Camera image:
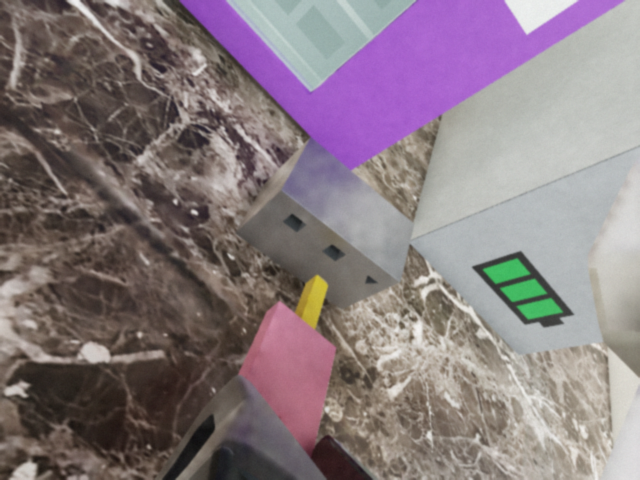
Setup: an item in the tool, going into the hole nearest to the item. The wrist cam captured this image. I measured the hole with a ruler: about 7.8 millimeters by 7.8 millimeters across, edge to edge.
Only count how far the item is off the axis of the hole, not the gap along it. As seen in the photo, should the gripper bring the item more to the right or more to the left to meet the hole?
It should bring it more to the right.
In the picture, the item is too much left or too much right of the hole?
Too much left
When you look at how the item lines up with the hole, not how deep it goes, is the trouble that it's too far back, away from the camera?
Yes
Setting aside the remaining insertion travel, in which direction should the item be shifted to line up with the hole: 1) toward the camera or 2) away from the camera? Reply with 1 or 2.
1
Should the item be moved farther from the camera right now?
No
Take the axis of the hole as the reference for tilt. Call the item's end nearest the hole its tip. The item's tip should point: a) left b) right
b
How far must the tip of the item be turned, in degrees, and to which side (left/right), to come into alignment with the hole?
2 degrees, right
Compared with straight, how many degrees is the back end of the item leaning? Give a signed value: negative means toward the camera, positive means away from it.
-19°
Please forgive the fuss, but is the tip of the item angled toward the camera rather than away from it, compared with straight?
No
